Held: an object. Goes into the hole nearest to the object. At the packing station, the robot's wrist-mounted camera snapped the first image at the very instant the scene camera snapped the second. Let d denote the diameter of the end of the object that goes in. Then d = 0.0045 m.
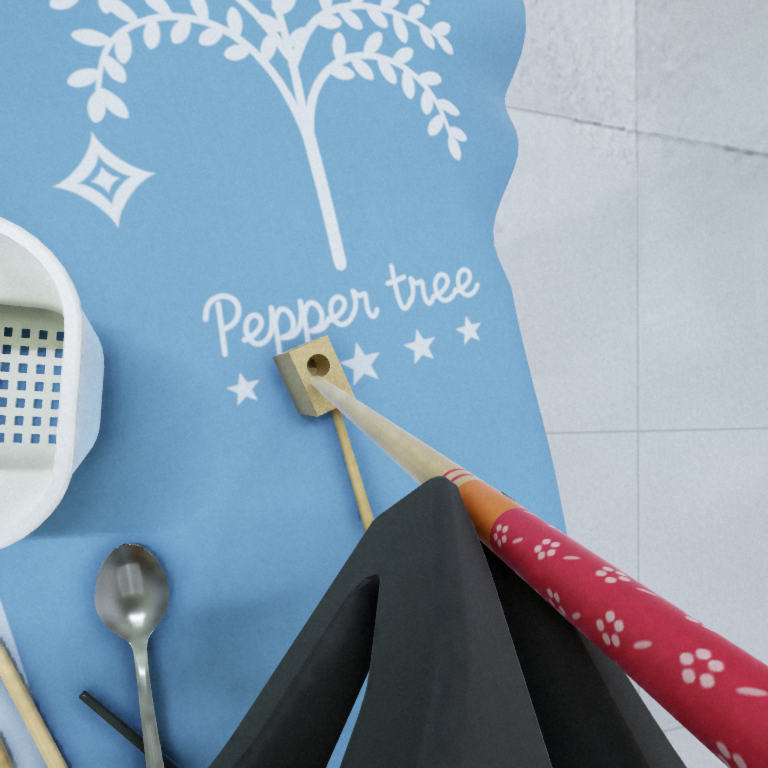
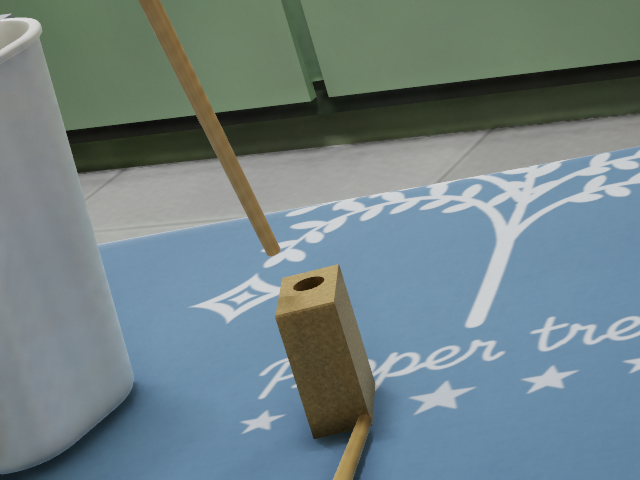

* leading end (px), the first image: [316, 381]
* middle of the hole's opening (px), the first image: [318, 365]
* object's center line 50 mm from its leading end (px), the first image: [339, 398]
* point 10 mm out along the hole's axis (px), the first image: [324, 364]
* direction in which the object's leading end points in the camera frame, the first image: [-0.24, -0.11, 0.97]
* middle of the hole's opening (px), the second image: [308, 283]
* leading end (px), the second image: [274, 253]
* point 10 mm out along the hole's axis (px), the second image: [298, 251]
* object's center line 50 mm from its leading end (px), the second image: [198, 99]
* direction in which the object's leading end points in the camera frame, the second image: [0.41, 0.83, 0.37]
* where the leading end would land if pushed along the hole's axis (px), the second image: [287, 294]
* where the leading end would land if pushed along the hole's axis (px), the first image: [309, 381]
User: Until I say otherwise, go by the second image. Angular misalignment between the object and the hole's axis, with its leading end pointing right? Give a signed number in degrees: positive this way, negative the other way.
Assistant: 8.3
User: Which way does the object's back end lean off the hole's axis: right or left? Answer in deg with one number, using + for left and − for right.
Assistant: 8.3
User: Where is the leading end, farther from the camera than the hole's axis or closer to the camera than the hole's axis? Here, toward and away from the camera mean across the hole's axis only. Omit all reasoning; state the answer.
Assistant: closer
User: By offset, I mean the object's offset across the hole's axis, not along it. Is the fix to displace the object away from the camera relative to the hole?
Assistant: Yes
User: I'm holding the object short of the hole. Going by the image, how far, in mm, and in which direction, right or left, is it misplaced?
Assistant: 6.6 mm, left
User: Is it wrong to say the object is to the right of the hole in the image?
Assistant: Yes
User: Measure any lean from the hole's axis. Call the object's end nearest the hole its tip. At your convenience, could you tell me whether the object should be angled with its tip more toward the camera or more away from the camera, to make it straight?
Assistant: Toward
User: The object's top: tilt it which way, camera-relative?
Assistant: Away from the camera.
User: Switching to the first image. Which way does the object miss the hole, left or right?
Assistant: left
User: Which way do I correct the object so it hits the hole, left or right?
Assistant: right
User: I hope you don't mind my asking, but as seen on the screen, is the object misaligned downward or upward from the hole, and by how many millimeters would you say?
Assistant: Downward, 6.3 mm
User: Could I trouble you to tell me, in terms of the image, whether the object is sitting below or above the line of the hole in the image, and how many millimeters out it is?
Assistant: Below, 6.3 mm
